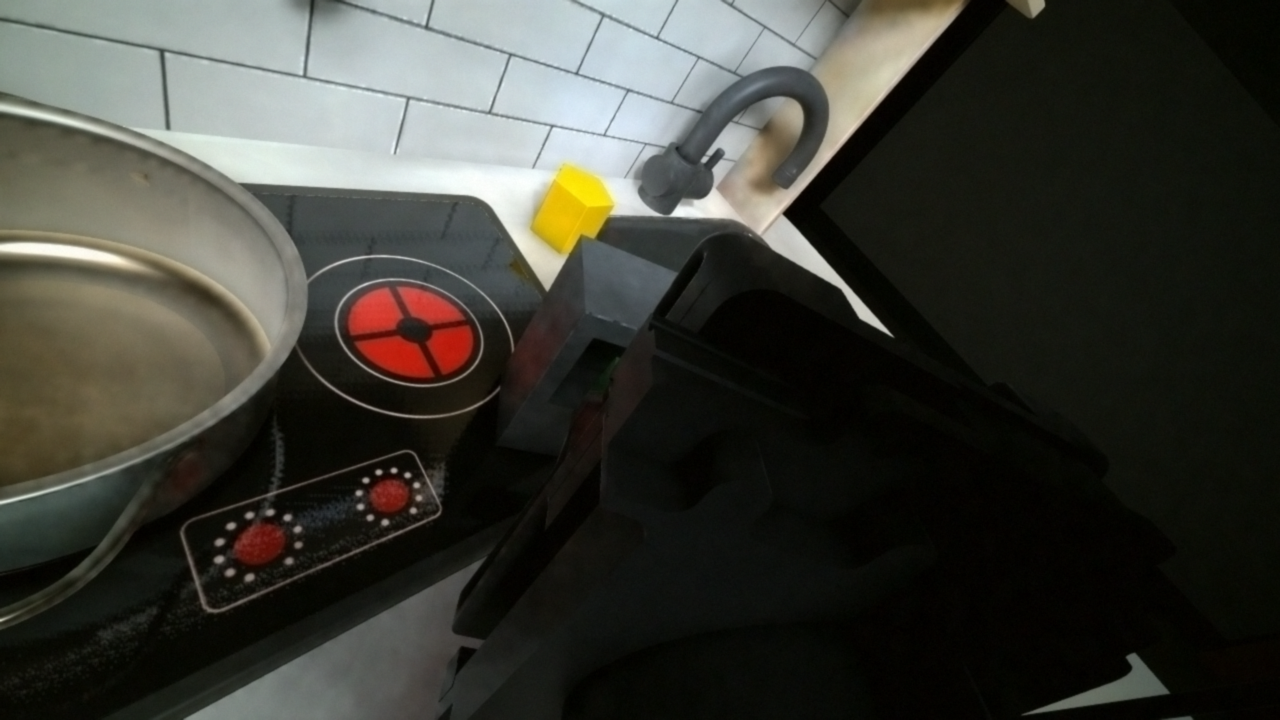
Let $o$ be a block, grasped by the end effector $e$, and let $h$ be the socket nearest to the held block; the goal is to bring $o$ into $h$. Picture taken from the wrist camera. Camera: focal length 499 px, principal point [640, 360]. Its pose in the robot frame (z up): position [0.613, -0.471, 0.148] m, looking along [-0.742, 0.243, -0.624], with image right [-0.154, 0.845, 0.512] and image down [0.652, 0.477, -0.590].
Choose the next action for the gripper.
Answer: Tilt the block's rear end 11° right, pivoting on its leading end. Twist it 3° clockwise, as seen from its rear end. Move the block 0.0076 m left and 0.0027 m towards the camera. Then push it straight in.

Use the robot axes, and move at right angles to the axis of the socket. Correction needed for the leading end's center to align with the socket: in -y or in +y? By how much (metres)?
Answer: -y, 0.0075 m

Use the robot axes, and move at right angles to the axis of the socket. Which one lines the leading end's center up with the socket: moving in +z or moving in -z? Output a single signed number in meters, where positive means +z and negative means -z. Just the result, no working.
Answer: -0.0017

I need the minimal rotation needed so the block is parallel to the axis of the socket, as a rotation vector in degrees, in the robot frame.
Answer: [1, -5, 10]

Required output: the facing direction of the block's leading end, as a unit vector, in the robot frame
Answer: [-0.99, -0.13, 0.08]

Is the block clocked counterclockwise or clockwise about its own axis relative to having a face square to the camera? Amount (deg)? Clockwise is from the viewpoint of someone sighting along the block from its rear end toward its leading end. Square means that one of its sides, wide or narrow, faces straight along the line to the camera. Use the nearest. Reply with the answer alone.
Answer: Clockwise, 22°

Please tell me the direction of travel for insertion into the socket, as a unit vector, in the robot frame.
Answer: [-0.95, -0.30, 0.00]
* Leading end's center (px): [625, 399]
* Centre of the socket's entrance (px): [602, 381]
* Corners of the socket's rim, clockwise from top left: [593, 337], [663, 359], [610, 417], [546, 402]
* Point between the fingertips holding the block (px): [619, 415]
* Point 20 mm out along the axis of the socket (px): [606, 428]
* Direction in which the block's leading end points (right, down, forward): [0.09, -0.76, 0.65]
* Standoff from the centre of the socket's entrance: 0.0068 m
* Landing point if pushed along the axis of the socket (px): [623, 384]
